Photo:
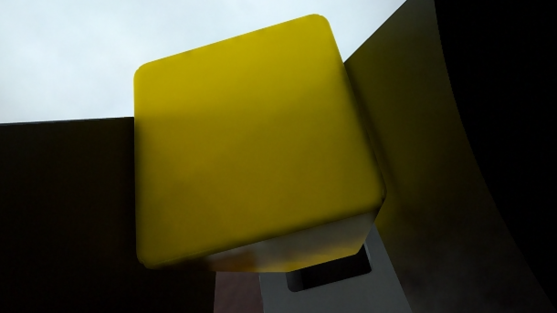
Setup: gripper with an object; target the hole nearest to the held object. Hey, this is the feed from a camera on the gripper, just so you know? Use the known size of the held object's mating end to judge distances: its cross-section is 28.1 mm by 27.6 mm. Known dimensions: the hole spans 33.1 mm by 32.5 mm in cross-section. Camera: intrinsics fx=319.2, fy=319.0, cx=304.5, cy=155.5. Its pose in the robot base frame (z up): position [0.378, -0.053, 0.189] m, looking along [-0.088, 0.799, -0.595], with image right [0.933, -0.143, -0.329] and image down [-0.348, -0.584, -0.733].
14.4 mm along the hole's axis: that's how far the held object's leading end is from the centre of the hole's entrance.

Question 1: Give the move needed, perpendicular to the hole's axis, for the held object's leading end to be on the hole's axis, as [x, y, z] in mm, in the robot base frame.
[0.4, -2.0, -0.8]

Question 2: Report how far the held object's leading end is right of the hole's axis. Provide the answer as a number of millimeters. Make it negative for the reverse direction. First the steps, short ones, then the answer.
Leading end at x=311, y=223, hole at x=321, y=238
Gap along the axis ≈ 14.4 mm
Pushed straight in, it lands at x=318, y=234
Its miss has a component of 2.5 px left
Scale that way ≈ 2.53 px/mm
Offset = 2.5 / 2.53 = 1.0 mm
=> -1.0

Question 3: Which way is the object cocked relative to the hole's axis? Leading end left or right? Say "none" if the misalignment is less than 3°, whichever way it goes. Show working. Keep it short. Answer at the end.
Leading end at x=311, y=223
50 mm back along its center line: x=287, y=185
If it were straight, that would be at x=271, y=158
The difference has a component of 17.2 px right
At about 4.53 px/mm, that's 17.2 / 4.53 = 3.8 mm
Its tail end leans asin(3.8 / 50) = 4° that way, so its leading end points left
=> left

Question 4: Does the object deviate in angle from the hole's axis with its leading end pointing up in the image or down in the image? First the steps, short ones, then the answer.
Leading end at x=311, y=223
50 mm back along its center line: x=287, y=185
If it were straight, that would be at x=271, y=158
The difference has a component of 27.5 px down in the image
At about 4.21 px/mm, that's 27.5 / 4.21 = 6.5 mm
Its tail end leans asin(6.5 / 50) = 7° that way, so its leading end points up in the image
=> up

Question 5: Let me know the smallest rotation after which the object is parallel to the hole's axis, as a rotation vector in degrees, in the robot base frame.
[-8, -2, 0]

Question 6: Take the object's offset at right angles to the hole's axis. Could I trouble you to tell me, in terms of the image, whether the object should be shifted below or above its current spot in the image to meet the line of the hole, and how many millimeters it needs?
Below, 1.9 mm

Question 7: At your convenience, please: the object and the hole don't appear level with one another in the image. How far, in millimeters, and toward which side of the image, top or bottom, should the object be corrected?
Toward the bottom, 1.9 mm

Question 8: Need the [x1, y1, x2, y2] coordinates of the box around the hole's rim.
[274, 189, 375, 294]

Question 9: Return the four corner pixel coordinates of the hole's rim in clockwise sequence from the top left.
x=274, y=210, x=349, y=189, x=375, y=271, x=288, y=294

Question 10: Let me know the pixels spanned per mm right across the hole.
2.5

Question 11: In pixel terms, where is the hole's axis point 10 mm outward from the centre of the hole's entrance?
x=316, y=232

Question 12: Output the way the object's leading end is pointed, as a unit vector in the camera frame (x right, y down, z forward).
[0.12, 0.35, 0.93]
